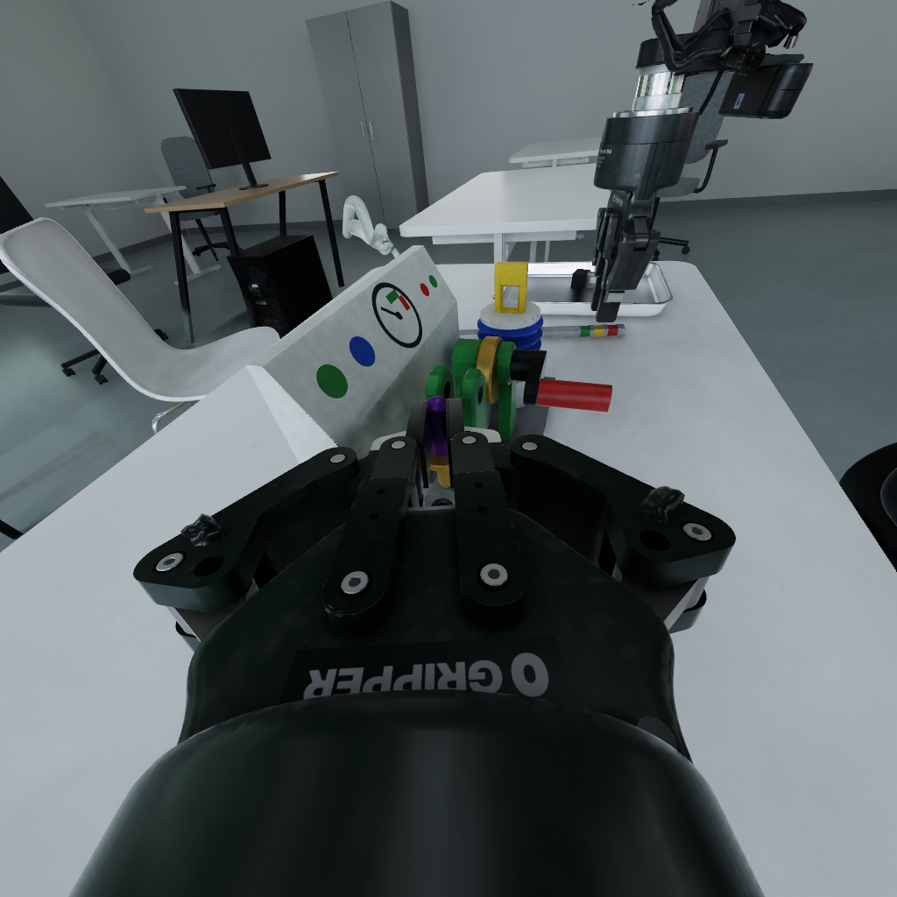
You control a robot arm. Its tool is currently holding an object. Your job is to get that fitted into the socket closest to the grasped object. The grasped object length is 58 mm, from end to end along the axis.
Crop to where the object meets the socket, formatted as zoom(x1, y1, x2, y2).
zoom(380, 420, 500, 540)
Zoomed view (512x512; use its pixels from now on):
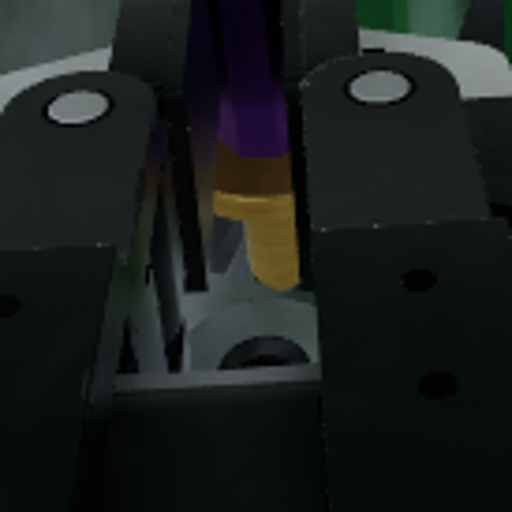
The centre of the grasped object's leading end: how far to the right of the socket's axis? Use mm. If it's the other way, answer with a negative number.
4.3
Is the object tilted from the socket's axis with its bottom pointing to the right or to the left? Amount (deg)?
1° left
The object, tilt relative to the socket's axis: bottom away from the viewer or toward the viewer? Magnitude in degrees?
2° away
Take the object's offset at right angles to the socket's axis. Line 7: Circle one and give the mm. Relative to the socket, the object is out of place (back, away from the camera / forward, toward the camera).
Back, away from the camera, 6.1 mm
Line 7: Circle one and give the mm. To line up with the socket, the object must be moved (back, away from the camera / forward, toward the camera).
Forward, toward the camera, 6.1 mm
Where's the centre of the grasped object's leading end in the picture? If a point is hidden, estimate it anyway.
[282, 276]
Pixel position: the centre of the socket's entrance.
[264, 373]
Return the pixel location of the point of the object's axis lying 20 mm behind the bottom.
[270, 169]
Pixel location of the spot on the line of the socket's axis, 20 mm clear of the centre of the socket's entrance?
[246, 272]
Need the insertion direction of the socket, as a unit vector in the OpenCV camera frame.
[0.09, 0.73, 0.68]
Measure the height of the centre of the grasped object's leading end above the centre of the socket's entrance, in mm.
11.4
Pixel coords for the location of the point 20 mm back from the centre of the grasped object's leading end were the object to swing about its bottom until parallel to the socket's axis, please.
[266, 165]
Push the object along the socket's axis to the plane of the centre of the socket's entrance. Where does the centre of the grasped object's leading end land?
[291, 332]
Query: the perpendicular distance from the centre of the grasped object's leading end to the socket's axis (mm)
7.5
